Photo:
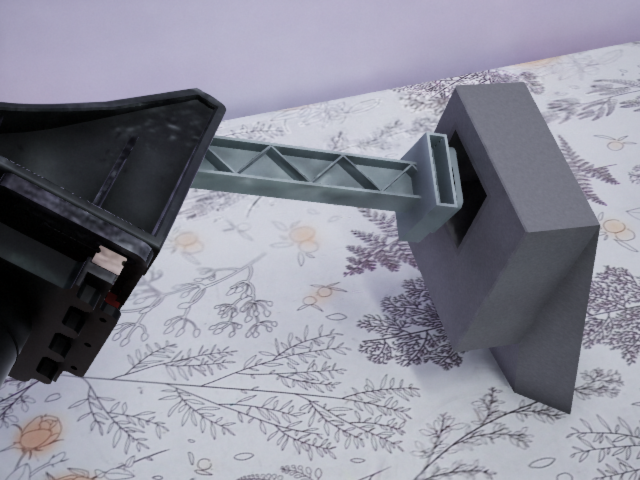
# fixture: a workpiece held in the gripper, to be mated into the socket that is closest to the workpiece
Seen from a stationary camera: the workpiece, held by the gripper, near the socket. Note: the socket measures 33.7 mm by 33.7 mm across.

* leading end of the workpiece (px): [443, 190]
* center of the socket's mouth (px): [456, 189]
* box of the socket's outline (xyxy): [428, 129, 487, 249]
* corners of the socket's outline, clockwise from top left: [455, 129], [487, 195], [457, 249], [428, 184]
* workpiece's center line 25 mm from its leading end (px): [386, 183]
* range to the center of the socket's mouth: 49.3 cm
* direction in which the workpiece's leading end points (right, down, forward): [0.91, 0.09, 0.39]
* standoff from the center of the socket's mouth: 6 mm
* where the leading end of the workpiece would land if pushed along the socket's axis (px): [456, 189]
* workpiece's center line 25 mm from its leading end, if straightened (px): [386, 195]

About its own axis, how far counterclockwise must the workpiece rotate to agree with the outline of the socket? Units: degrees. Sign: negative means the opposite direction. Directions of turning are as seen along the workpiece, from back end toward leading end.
12.5

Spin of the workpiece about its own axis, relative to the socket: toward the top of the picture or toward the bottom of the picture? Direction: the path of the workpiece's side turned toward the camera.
down

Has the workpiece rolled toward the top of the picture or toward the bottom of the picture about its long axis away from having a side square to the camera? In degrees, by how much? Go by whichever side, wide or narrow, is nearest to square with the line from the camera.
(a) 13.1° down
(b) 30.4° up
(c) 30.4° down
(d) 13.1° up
b

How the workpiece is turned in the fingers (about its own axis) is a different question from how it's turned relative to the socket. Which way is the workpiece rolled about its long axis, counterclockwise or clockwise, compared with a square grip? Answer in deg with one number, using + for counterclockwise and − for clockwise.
-2.0

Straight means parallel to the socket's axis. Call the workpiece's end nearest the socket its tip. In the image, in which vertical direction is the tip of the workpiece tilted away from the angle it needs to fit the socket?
Down

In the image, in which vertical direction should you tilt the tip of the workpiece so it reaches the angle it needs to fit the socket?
Up
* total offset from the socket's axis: 0 mm
